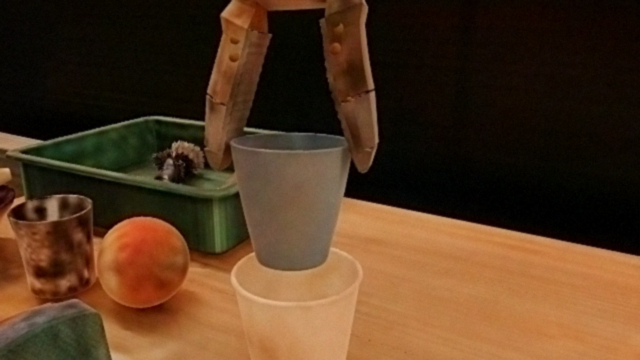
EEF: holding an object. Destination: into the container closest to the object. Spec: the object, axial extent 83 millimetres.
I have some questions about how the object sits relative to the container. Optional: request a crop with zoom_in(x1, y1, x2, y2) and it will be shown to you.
zoom_in(190, 80, 460, 350)
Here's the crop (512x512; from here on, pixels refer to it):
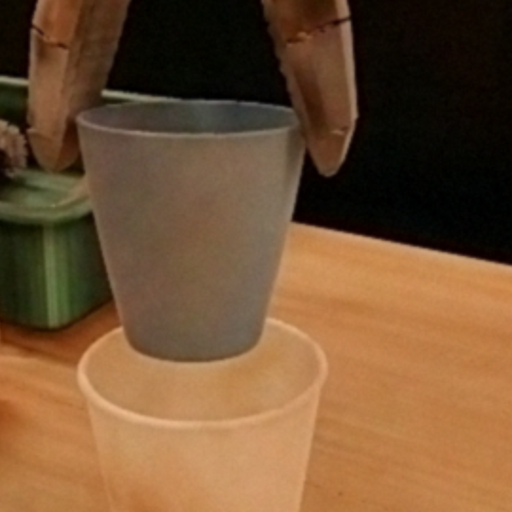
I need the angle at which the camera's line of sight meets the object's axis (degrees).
70
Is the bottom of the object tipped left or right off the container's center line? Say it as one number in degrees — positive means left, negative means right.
1
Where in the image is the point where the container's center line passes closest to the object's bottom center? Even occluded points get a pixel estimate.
(203, 349)
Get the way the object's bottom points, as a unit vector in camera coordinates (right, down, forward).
[-0.01, 0.98, 0.21]
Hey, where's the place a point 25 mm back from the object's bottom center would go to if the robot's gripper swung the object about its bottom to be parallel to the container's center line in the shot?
(192, 277)
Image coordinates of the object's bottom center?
(193, 340)
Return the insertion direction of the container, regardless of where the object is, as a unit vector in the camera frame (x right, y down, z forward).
[0.00, 0.95, 0.31]
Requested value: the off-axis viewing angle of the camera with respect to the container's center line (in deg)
63
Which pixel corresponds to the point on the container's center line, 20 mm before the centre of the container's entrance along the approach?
(202, 310)
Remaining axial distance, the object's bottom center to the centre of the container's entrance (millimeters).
4.6 mm
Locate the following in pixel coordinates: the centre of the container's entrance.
(203, 361)
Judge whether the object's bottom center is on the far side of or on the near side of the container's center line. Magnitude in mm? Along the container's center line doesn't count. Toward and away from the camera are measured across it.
7.2 mm to the far side
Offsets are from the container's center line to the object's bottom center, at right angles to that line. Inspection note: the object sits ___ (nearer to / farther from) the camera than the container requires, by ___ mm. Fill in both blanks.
Farther from, 7.2 mm
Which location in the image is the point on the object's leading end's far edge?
(193, 319)
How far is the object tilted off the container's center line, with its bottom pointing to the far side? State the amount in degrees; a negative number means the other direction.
-6
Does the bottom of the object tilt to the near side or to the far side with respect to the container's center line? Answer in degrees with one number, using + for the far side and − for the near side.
-6
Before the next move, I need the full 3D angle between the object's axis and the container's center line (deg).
6
